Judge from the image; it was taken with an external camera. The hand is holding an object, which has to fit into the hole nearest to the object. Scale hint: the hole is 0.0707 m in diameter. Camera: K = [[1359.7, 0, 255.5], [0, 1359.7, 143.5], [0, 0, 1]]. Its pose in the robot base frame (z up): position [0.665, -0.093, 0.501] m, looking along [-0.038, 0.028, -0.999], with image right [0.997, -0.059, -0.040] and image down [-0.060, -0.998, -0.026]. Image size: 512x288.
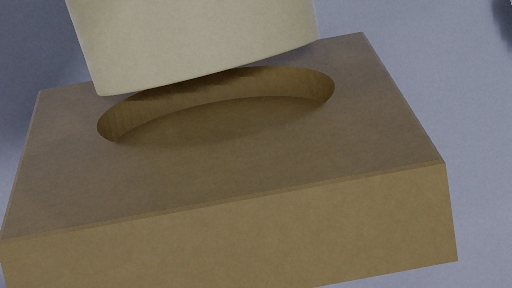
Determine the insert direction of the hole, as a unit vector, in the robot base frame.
[0.10, -0.93, -0.35]
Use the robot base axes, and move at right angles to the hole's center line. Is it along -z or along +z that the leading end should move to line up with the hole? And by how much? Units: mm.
+z, 6 mm
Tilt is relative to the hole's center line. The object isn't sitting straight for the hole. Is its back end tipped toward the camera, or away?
Away
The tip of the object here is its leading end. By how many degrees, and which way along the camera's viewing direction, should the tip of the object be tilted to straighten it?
11° away from the camera
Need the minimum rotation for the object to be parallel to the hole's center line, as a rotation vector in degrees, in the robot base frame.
[11, 3, -5]
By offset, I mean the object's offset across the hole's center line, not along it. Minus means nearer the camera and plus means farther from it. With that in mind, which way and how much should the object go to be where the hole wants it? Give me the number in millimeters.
-6 mm
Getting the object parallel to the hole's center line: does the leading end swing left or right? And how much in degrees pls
left, 4 degrees
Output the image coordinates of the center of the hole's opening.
(215, 103)
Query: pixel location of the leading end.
(209, 65)
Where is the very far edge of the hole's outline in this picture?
(209, 72)
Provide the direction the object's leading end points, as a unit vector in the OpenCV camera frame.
[0.25, 0.96, 0.13]
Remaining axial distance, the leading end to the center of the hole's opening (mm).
10 mm
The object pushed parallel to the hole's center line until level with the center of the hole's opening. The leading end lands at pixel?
(214, 97)
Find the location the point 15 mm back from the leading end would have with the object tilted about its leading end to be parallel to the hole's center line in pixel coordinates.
(200, 17)
